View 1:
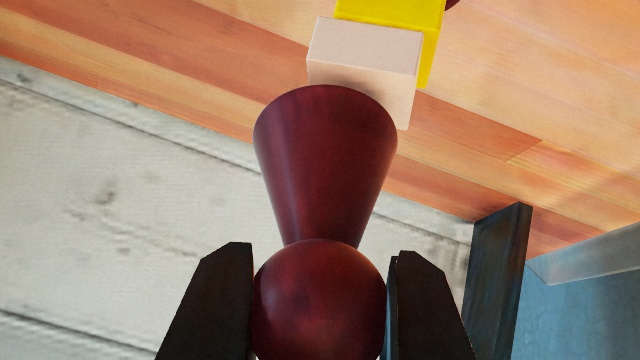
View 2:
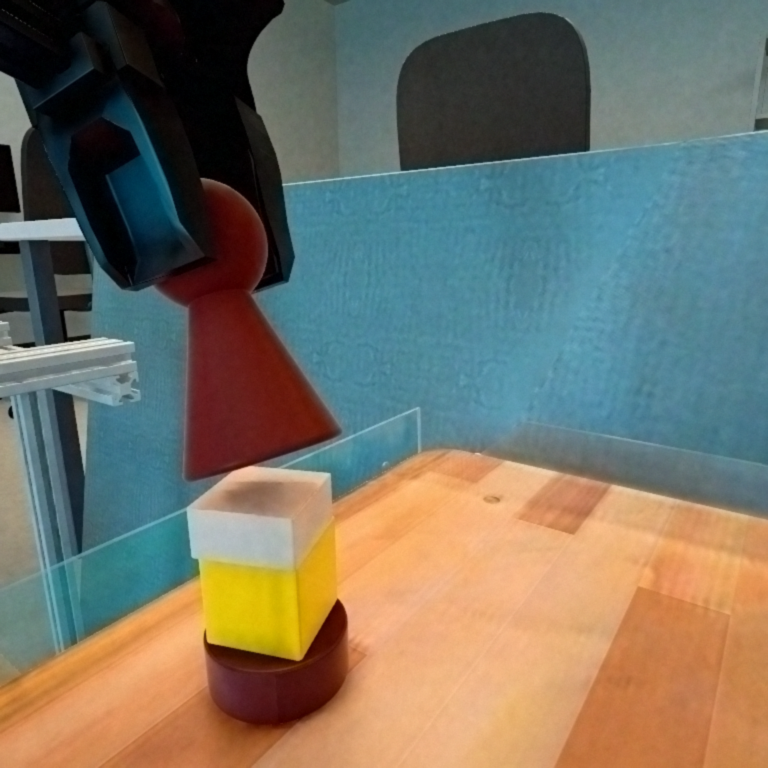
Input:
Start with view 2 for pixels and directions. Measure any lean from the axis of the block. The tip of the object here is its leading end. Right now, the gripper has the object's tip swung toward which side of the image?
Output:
Right
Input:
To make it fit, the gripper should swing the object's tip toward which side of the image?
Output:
Left
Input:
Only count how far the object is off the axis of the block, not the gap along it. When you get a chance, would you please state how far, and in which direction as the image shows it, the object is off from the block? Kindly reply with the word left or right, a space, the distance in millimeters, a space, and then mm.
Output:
right 1 mm
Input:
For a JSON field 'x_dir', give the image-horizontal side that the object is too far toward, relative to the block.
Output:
right
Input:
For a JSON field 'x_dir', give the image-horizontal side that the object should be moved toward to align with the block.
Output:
left
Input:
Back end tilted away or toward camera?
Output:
away
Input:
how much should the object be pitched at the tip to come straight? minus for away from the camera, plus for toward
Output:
-20°
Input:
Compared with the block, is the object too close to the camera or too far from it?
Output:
Too close
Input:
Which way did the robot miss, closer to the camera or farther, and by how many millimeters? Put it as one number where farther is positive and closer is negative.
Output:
-9 mm
